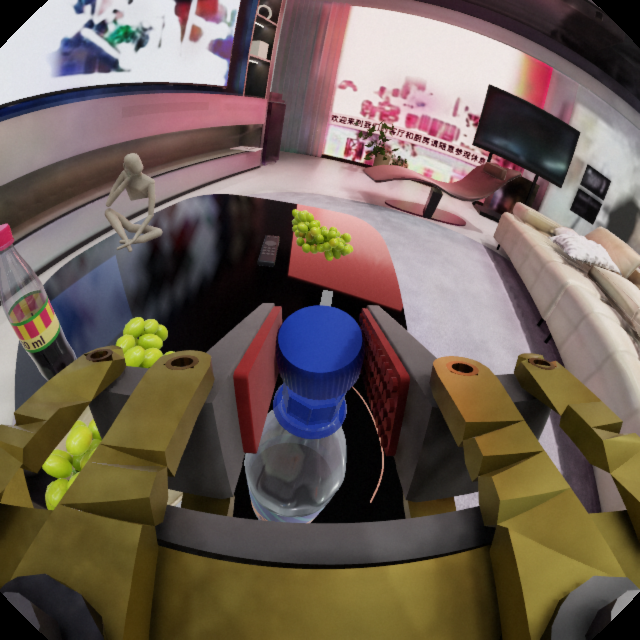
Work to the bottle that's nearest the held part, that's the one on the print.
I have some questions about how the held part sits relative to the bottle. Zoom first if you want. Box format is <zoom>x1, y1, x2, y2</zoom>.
<zoom>230, 290, 380, 440</zoom>
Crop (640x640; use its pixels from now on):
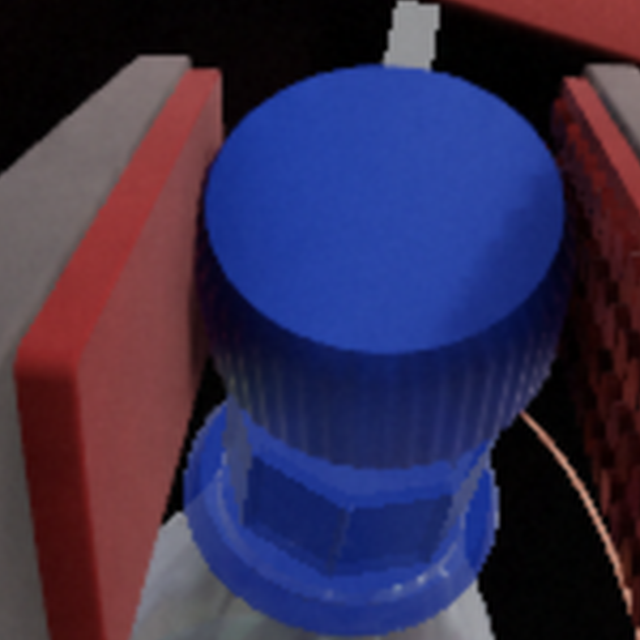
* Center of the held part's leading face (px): (383, 309)
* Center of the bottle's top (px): (367, 395)
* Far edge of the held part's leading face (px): (413, 172)
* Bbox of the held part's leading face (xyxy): [206, 171, 559, 469]
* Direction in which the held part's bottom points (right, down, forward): [-0.01, 0.65, 0.76]
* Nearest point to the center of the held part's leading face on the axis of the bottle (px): (385, 325)
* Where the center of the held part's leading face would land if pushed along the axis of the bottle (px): (365, 379)

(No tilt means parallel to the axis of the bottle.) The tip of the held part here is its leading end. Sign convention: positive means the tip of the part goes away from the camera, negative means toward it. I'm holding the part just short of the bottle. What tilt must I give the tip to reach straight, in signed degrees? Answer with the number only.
-11

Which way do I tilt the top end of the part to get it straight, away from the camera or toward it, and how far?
Away from the camera, 11 degrees

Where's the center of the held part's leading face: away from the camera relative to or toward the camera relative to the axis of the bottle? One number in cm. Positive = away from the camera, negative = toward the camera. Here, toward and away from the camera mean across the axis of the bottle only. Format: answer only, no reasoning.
0.17

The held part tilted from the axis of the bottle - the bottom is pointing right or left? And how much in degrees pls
Right, 7 degrees

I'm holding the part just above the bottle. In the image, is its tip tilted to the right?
Yes
